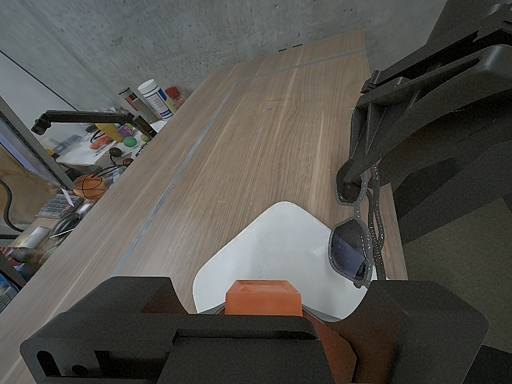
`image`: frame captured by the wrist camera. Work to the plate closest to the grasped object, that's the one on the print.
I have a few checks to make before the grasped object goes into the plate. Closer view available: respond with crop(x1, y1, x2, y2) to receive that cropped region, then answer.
crop(140, 74, 450, 384)
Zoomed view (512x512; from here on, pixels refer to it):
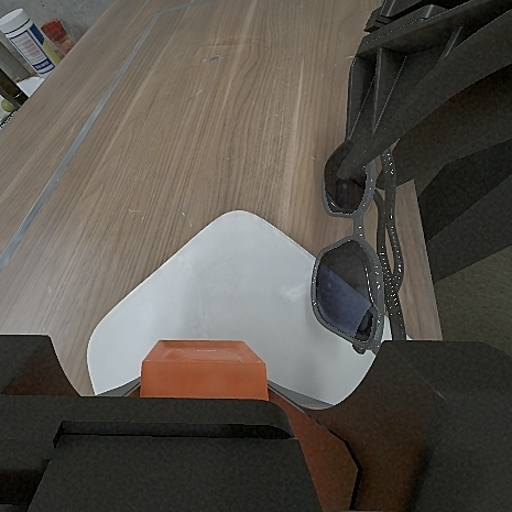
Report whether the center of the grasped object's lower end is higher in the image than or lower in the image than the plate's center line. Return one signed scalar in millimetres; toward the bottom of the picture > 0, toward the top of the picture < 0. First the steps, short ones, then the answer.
Leading end at (201, 391), plate at (235, 363)
Gap along the axis ≈ 46.8 mm
Pushed straight in, it lands at (217, 385)
Its miss has a component of 21.5 px toward the bottom of the picture
Scale that way ≈ 1.65 px/mm
Offset = 21.5 / 1.65 = 13.0 mm
=> 13.0
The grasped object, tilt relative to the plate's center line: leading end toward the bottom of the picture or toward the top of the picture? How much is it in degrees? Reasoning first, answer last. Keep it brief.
Leading end at (201, 391)
10 mm back along its center line: (201, 398)
If it were straight, that would be at (196, 393)
The difference has a component of 4.8 px toward the bottom of the picture
At about 2.3 px/mm, that's 4.8 / 2.3 = 2.1 mm
Its rear end leans asin(2.1 / 10) = 12° that way, so its leading end points toward the top of the picture
=> 12° up
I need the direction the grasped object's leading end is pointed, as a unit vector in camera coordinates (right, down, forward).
[0.02, 0.37, 0.93]
